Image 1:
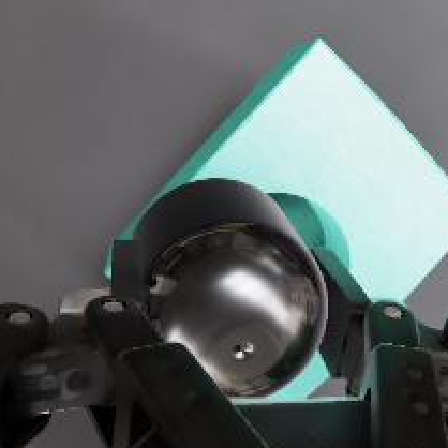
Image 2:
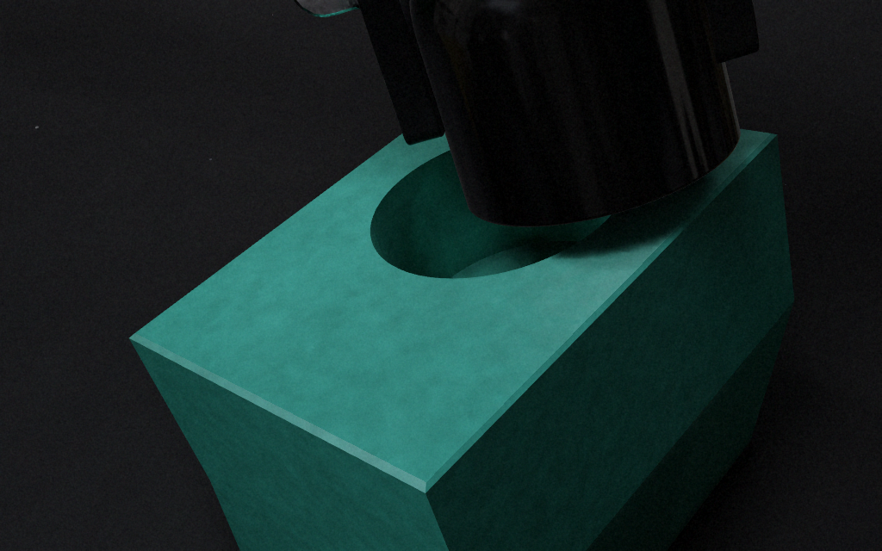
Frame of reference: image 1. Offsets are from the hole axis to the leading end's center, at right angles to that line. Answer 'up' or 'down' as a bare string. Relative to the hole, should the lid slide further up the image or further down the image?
down
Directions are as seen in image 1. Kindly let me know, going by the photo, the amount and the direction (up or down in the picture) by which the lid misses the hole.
Up, 6.3 mm
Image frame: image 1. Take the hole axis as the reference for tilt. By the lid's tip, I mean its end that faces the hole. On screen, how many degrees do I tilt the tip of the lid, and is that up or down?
10°, down
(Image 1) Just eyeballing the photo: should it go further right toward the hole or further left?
It should go further right.
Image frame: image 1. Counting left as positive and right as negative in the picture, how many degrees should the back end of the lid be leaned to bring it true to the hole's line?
3°
